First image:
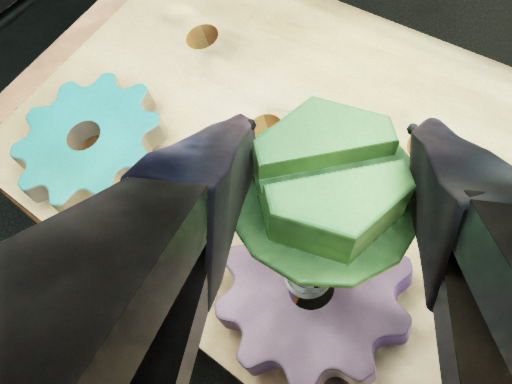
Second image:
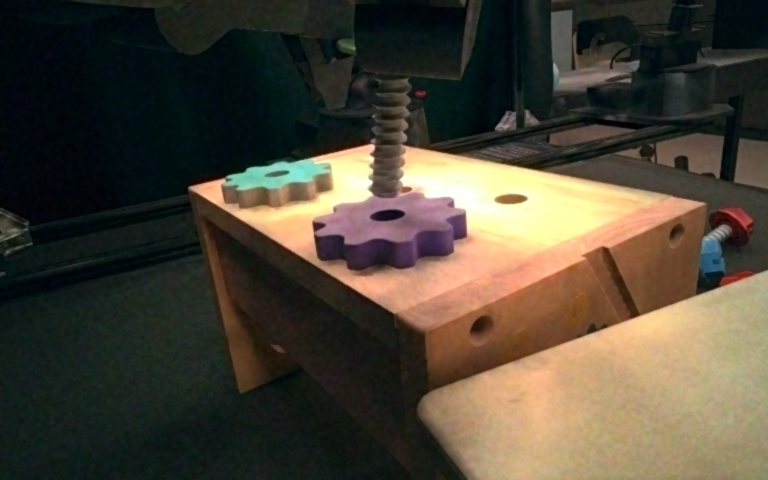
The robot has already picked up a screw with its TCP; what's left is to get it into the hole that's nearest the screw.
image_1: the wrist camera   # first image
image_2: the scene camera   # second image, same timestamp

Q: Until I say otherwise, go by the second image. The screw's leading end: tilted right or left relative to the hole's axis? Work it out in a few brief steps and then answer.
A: Leading end at (383, 193)
30 mm back along its center line: (390, 104)
If it were straight, that would be at (373, 102)
The difference has a component of 16.5 px right
At about 3.17 px/mm, that's 16.5 / 3.17 = 5.2 mm
Its tail end leans asin(5.2 / 30) = 10° that way, so its leading end points left
Answer: left
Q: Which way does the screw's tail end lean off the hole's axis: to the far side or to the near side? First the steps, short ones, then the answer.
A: If it were straight, the screw would be seen about 74° from end-on
It's seen about 68° from end-on
Its tail end leans 74 - 68 = 6° to the near side, so its leading end points to the far side
Answer: near side
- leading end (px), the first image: (305, 278)
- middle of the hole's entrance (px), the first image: (311, 287)
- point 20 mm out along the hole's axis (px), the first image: (300, 257)
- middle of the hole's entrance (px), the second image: (387, 214)
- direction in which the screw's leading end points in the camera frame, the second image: [-0.07, 0.89, 0.45]
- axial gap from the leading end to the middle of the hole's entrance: 7.9 mm
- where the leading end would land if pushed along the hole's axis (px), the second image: (385, 215)
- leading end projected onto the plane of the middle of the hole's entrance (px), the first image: (309, 289)
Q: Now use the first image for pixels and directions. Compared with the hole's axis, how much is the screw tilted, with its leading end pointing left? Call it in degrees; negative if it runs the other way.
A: 10
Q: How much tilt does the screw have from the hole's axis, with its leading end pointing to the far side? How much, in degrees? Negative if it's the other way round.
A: 6
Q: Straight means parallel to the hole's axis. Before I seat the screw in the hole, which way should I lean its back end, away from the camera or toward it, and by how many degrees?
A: Away from the camera, by 6 degrees.
